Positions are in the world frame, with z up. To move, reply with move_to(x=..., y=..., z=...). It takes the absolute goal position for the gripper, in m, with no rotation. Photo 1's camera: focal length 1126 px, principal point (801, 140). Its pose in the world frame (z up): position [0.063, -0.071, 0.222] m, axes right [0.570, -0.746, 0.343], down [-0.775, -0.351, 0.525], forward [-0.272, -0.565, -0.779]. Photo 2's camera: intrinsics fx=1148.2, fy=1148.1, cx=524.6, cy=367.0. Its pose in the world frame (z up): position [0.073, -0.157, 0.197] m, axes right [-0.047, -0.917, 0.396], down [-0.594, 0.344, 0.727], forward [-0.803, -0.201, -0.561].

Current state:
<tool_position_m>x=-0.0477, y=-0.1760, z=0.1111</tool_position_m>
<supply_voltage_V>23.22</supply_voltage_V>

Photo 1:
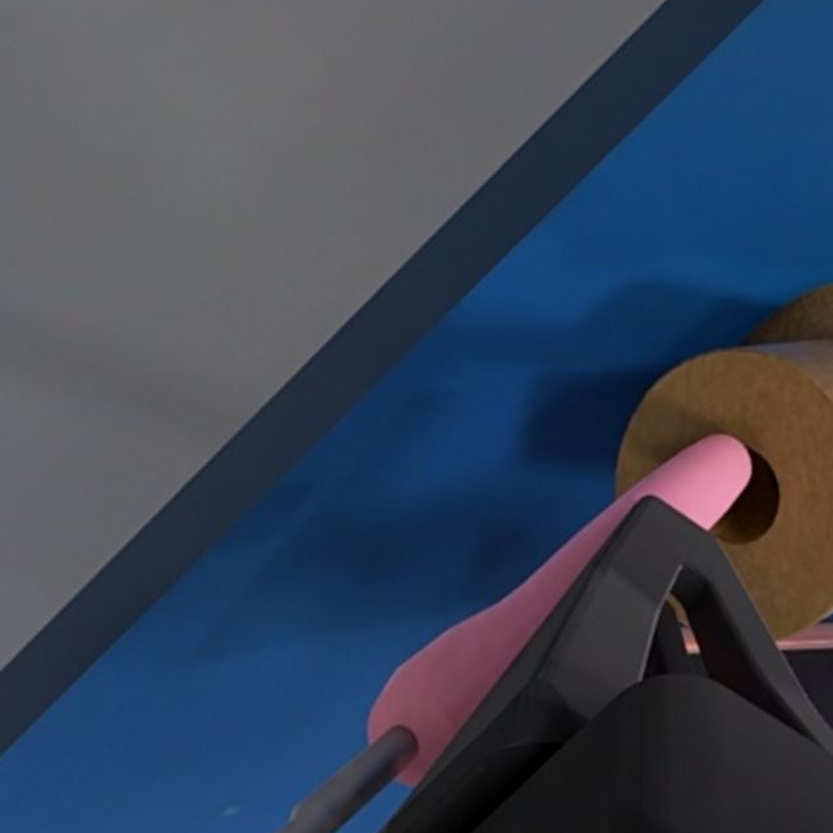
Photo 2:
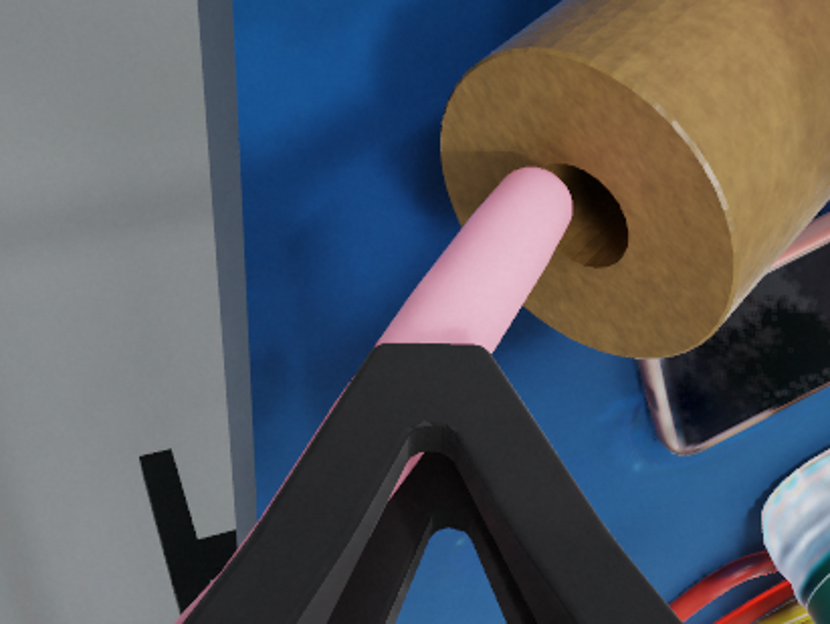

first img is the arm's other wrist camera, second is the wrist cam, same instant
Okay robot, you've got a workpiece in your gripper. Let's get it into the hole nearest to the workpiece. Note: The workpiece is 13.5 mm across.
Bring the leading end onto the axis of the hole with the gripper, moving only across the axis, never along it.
move_to(x=-0.0516, y=-0.1781, z=0.1155)
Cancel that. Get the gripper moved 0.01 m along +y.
move_to(x=-0.0477, y=-0.1660, z=0.1111)
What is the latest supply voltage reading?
23.22 V
